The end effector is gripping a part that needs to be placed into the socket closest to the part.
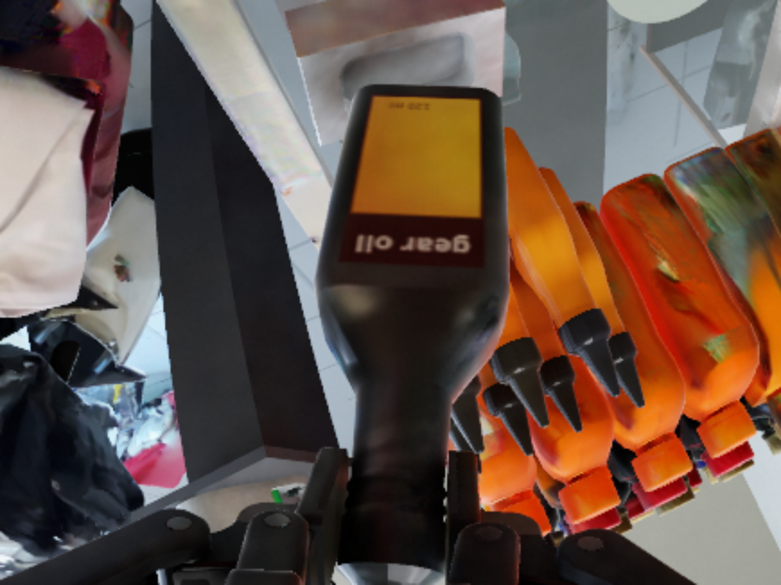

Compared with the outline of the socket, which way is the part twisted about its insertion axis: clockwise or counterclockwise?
It's twisted clockwise.
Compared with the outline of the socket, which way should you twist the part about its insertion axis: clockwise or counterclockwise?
Twist it counterclockwise.
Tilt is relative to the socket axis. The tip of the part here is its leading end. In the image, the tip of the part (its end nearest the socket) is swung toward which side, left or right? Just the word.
right
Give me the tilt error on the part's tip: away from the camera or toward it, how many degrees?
Away from the camera, 13°
